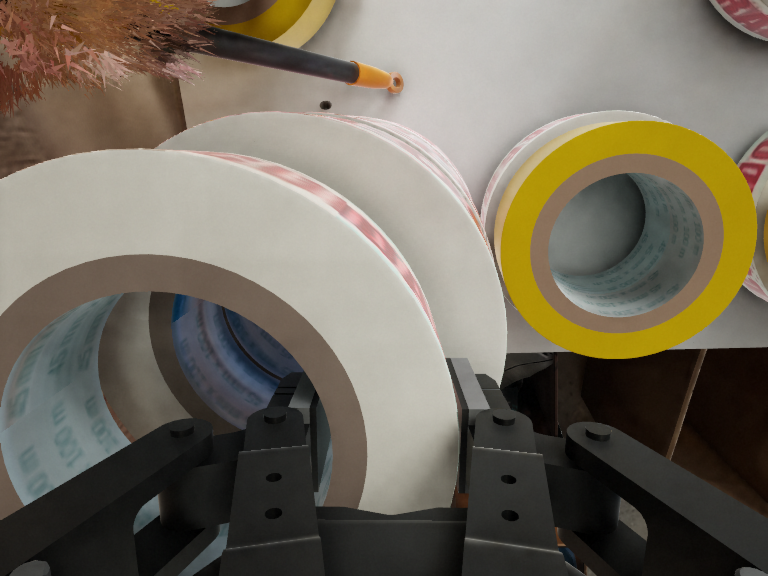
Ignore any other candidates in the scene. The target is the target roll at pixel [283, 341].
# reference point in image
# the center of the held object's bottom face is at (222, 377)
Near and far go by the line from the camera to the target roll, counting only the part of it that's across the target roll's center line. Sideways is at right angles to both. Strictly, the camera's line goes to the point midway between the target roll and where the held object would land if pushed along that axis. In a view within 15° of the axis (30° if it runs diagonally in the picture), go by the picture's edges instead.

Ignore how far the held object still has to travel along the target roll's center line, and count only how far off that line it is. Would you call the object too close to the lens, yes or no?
No
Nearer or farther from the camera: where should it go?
nearer
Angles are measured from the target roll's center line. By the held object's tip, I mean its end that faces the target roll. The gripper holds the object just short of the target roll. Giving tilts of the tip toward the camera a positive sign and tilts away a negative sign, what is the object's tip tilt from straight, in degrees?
-7°
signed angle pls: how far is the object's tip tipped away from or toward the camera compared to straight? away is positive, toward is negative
+7°
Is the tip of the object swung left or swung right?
It's swung left.
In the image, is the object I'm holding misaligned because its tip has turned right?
No
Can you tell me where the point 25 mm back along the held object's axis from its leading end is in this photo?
(194, 415)
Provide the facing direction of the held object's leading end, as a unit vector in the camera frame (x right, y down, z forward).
[0.00, -0.24, 0.97]
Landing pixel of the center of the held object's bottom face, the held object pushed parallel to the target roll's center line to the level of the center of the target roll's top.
(239, 359)
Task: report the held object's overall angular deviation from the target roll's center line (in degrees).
7 deg
